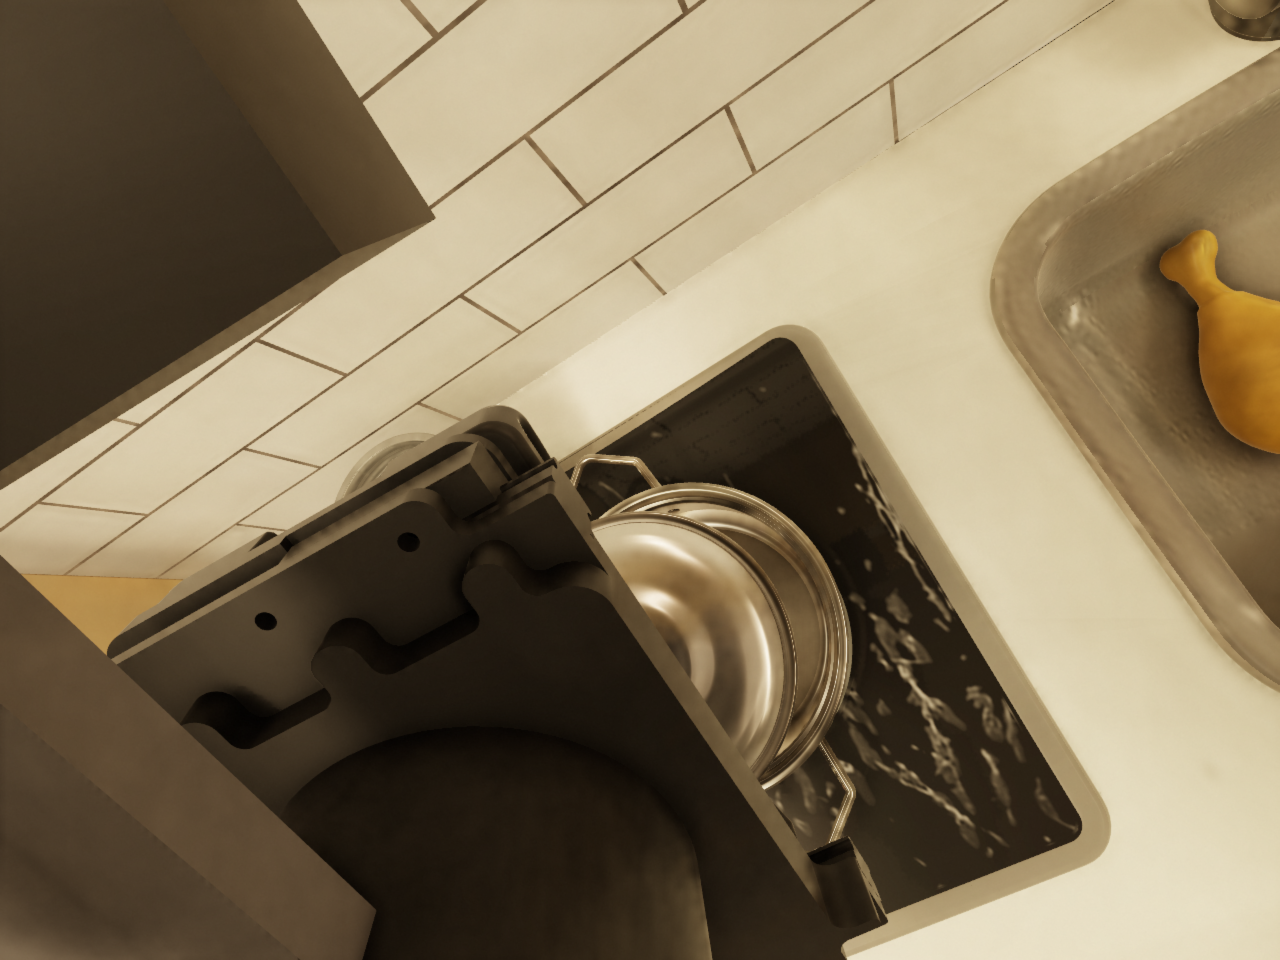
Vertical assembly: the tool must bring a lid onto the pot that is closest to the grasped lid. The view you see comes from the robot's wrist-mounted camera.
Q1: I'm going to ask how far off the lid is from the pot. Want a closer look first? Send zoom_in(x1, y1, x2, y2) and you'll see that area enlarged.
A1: zoom_in(340, 310, 990, 960)
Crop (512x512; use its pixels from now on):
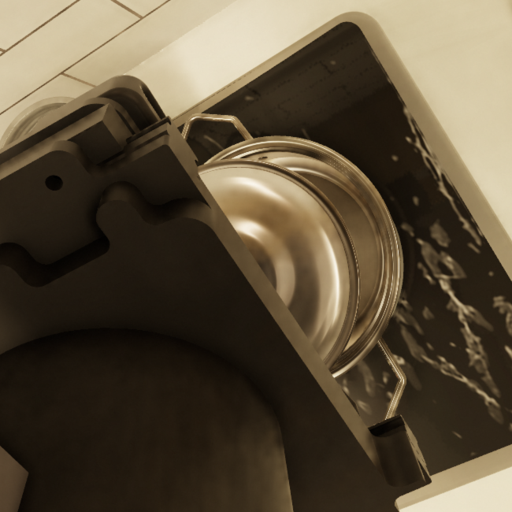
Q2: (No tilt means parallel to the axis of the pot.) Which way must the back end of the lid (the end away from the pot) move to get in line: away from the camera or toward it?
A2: Away from the camera
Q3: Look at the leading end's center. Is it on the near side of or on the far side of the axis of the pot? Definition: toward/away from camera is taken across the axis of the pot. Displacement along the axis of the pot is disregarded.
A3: Far side
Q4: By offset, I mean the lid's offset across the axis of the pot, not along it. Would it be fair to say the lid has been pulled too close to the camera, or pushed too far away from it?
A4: pushed
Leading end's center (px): (237, 279)
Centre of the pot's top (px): (271, 259)
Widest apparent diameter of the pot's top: 257 px
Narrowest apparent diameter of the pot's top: 237 px
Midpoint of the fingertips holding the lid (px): (221, 276)
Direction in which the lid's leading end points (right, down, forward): [0.25, 0.17, 0.95]
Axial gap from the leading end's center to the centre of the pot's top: 17.7 mm
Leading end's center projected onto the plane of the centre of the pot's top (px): (253, 275)
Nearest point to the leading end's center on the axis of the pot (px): (257, 260)
